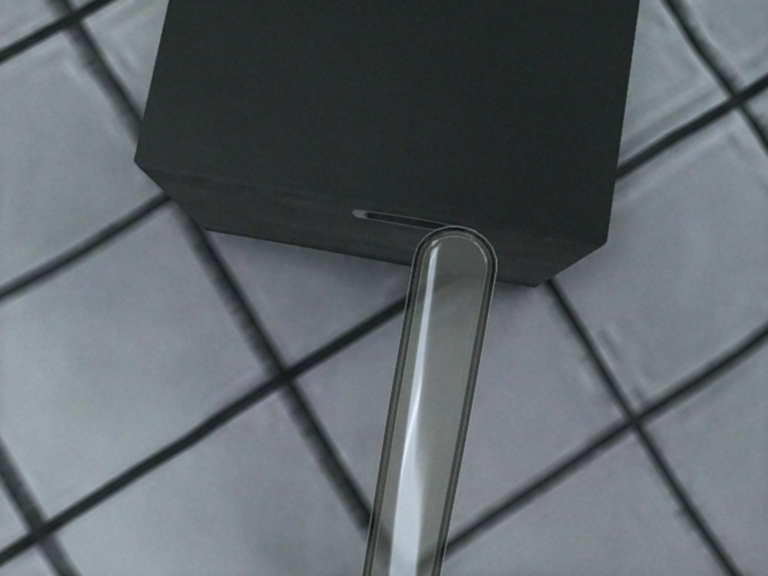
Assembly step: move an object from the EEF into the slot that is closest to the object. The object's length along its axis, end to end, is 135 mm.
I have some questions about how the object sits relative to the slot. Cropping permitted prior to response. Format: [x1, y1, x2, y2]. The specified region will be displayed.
[260, 120, 610, 470]
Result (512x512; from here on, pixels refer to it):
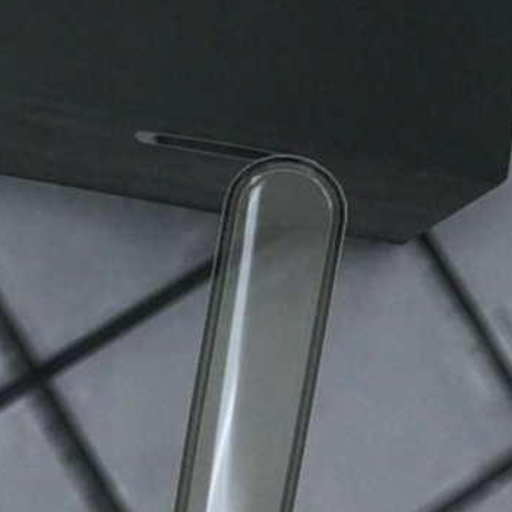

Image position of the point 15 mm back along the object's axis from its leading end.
x=265, y=328

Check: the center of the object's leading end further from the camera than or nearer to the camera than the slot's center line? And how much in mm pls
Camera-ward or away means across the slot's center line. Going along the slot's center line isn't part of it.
nearer, 3.8 mm

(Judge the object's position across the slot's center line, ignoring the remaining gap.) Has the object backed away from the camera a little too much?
No

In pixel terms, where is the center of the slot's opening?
x=226, y=150

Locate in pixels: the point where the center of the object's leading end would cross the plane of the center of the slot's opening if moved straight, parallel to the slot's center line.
x=295, y=151

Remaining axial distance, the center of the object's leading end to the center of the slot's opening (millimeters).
0.4 mm

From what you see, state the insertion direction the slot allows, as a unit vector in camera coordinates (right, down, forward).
[0.17, -0.98, 0.13]

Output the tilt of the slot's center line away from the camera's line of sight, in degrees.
78°

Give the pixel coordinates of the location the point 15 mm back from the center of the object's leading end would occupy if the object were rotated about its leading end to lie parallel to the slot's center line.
x=266, y=330

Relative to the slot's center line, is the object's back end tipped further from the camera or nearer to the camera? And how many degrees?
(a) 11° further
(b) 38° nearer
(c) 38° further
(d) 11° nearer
a

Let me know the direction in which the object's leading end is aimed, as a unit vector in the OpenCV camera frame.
[0.16, -0.98, -0.06]

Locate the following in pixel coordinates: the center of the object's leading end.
x=294, y=156
